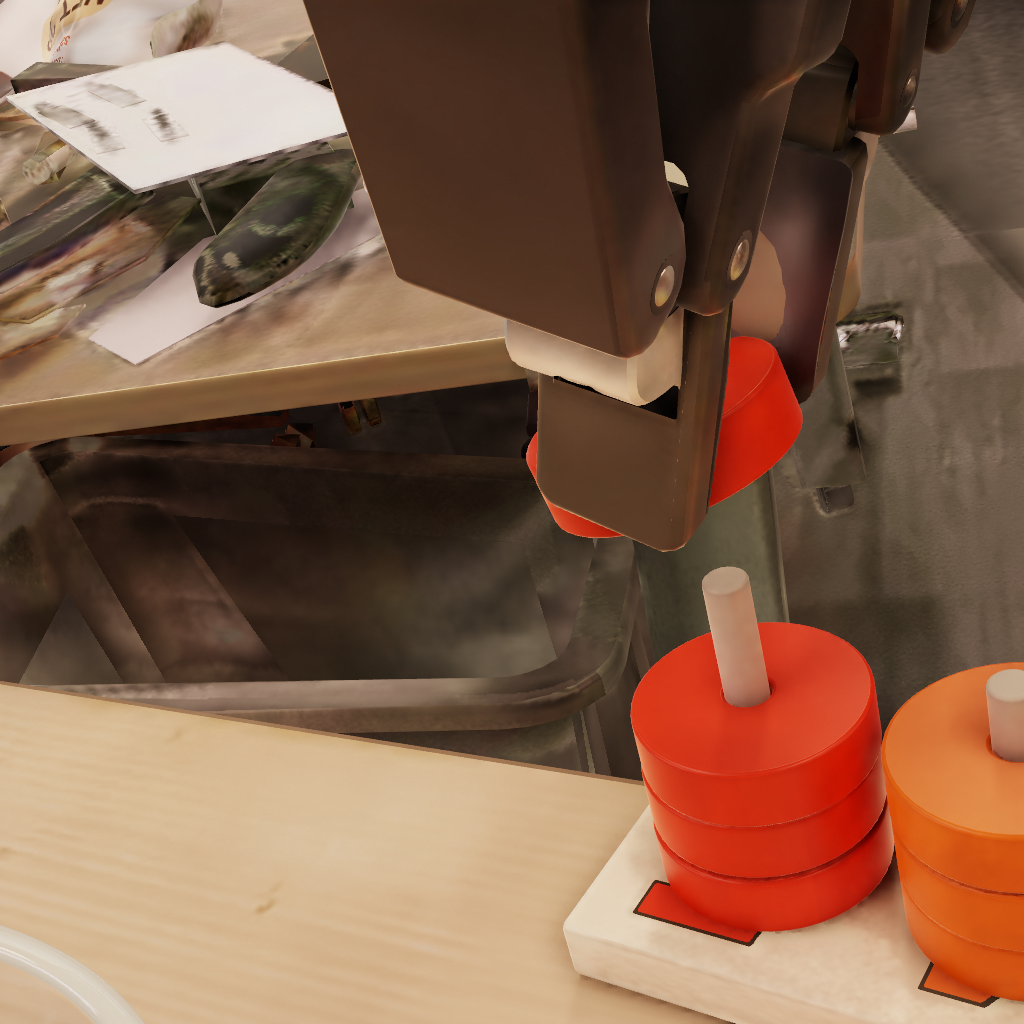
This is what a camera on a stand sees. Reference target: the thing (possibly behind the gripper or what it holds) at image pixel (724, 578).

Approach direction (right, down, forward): [0.23, 0.84, 0.49]
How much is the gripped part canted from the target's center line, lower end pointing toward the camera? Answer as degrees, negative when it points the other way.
7
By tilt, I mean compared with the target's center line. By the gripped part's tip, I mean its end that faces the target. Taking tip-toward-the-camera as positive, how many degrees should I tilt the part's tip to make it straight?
-7 degrees
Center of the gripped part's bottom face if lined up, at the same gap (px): (700, 456)
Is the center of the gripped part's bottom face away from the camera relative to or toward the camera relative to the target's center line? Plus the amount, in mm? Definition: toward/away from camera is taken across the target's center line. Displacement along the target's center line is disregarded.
1 mm toward
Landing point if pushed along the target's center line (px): (702, 588)
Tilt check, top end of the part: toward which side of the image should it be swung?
Right
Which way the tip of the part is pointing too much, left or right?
It points too much to the right.
